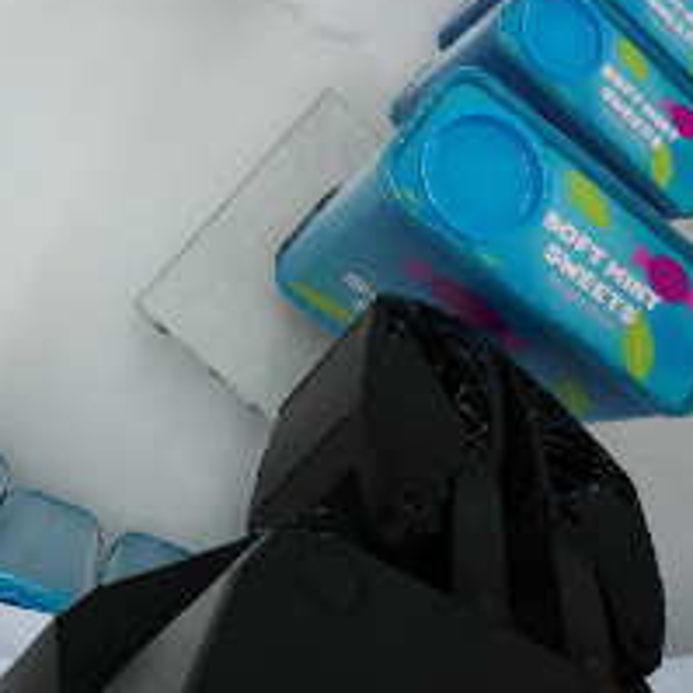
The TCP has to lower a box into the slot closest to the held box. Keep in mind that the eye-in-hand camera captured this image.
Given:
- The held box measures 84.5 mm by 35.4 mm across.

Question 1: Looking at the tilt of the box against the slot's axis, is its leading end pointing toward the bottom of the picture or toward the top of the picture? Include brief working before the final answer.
Leading end at (409, 321)
50 mm back along its center line: (478, 290)
If it were straight, that would be at (474, 317)
The difference has a component of 26.0 px toward the top of the picture
At about 4.03 px/mm, that's 26.0 / 4.03 = 6.5 mm
Its back end leans asin(6.5 / 50) = 7° that way, so its leading end points toward the bottom of the picture
Answer: Down
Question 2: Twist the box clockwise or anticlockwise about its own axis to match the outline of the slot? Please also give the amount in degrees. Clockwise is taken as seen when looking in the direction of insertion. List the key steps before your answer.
Across its leading end, its midline runs from (298, 234) to (515, 400)
Matched to the slot, that would run from (301, 230) to (512, 404)
So it's rolled about 2° anticlockwise
Answer: 2 deg clockwise
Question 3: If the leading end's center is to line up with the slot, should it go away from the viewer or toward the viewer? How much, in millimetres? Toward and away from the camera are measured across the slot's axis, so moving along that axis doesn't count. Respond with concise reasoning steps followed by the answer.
Leading end at (409, 321), slot at (411, 313)
Gap along the axis ≈ 9.2 mm
Pushed straight in, it lands at (399, 321)
Its miss has a component of 12.0 px toward the viewer
Scale that way ≈ 3.05 px/mm
Offset = 12.0 / 3.05 = 3.9 mm
Answer: 3.9 mm away
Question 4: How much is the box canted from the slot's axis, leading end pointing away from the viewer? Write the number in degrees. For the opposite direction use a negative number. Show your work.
Leading end at (409, 321)
50 mm back along its center line: (478, 290)
If it were straight, that would be at (474, 317)
The difference has a component of 6.7 px away from the viewer
At about 3.73 px/mm, that's 6.7 / 3.73 = 1.8 mm
Its back end leans asin(1.8 / 50) = 2° that way, so its leading end points toward the viewer
Answer: -2
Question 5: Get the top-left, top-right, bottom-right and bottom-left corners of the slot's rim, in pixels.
(344, 172), (546, 350), (476, 448), (261, 268)
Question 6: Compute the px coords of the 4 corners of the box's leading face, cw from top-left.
(332, 190), (542, 355), (486, 448), (263, 279)
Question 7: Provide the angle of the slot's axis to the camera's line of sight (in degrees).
19
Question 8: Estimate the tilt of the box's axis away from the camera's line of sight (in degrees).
22
